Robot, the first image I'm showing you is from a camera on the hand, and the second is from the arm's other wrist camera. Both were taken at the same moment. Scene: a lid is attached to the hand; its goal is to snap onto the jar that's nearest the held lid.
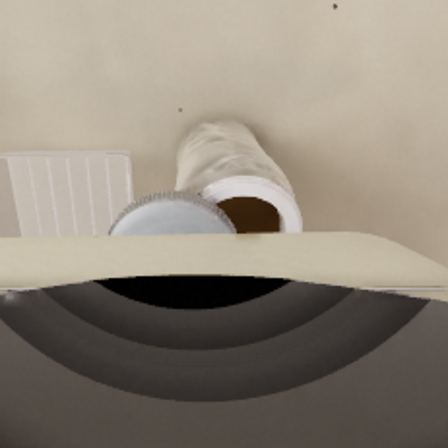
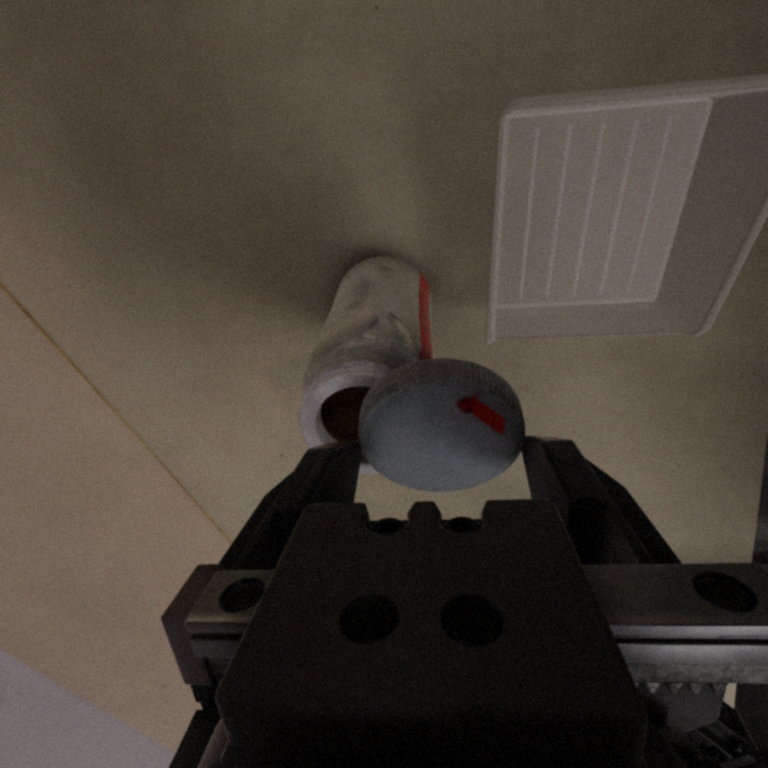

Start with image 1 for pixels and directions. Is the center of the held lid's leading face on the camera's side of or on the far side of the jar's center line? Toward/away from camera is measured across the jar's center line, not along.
Far side
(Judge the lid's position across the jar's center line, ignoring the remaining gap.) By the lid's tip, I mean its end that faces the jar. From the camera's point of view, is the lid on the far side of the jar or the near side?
The far side
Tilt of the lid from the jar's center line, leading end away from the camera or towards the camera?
Away
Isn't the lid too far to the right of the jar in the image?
No
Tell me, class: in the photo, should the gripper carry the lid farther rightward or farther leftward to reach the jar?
It should carry it farther rightward.
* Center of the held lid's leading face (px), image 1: (171, 254)
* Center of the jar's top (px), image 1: (241, 237)
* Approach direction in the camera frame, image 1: [0.10, -0.38, 0.92]
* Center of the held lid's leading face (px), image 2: (439, 421)
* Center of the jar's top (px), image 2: (362, 429)
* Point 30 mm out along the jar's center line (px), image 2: (350, 498)
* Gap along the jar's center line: 3.5 mm
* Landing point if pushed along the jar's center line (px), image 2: (438, 415)
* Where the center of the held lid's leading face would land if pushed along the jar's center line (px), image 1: (172, 249)
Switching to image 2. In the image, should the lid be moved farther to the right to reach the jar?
No
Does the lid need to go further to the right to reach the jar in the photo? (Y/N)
N
